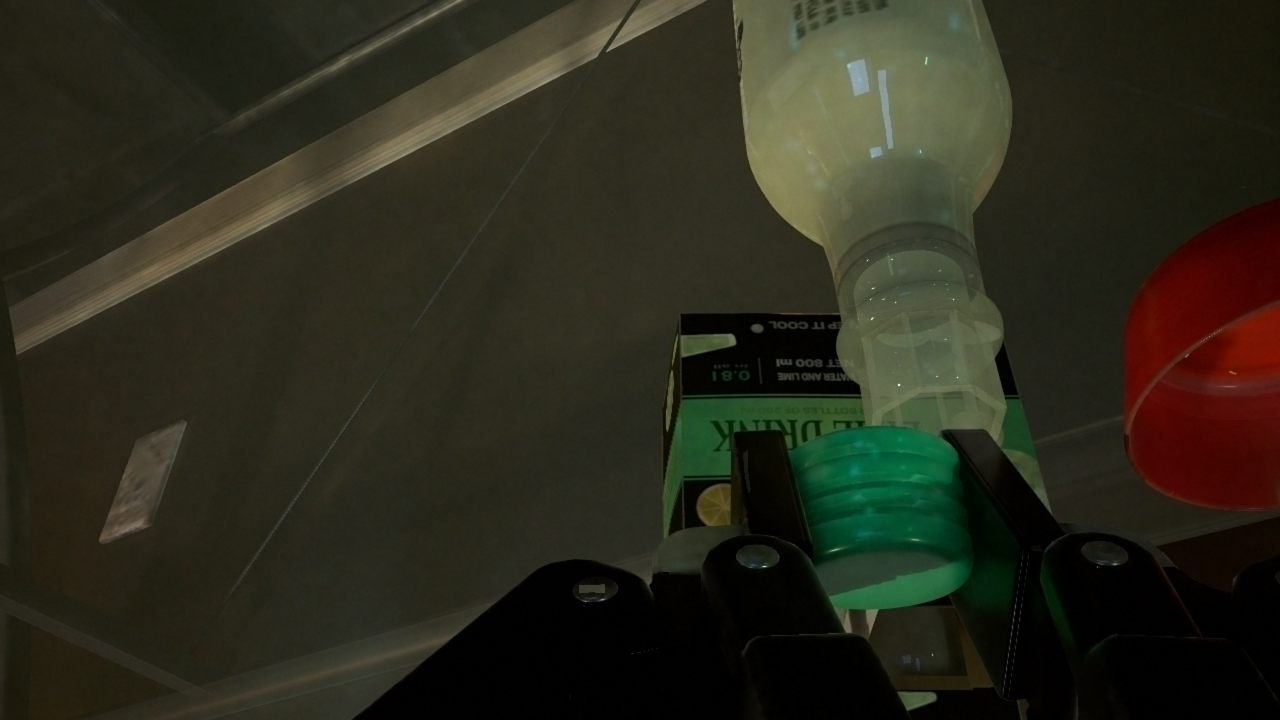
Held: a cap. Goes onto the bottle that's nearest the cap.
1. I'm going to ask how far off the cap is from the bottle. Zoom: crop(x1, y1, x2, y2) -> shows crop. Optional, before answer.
crop(700, 260, 1140, 700)
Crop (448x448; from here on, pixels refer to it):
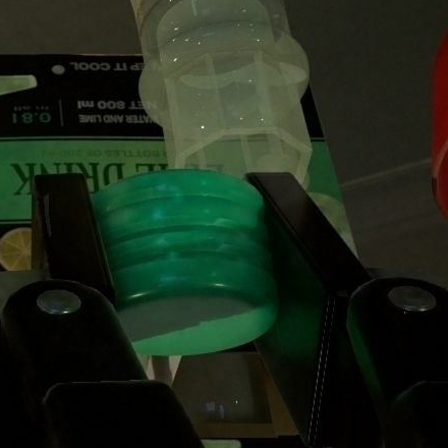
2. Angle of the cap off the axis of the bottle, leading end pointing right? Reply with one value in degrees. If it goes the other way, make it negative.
2
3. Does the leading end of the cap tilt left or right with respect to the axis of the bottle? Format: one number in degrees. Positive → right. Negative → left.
2
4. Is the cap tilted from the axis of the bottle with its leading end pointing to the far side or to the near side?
near side
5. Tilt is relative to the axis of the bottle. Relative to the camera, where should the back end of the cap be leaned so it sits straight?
Toward the camera
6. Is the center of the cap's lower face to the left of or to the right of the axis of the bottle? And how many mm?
left, 11 mm
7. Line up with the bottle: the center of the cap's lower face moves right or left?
right
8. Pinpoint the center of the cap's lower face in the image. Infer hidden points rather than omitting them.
[170, 208]
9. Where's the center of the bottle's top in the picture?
[240, 169]
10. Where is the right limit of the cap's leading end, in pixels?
[264, 197]
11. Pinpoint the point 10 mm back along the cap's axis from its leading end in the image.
[177, 274]
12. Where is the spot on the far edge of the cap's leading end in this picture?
[179, 245]
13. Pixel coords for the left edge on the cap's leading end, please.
[79, 218]
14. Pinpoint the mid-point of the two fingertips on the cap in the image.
[159, 232]
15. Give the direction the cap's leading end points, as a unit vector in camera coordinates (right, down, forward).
[0.01, -0.85, 0.52]
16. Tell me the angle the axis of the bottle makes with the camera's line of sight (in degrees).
55°
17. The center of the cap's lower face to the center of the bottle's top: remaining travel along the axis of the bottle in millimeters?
6 mm
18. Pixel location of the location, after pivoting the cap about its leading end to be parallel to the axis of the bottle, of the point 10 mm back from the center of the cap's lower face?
[179, 269]
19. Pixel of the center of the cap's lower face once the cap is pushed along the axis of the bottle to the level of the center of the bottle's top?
[164, 171]
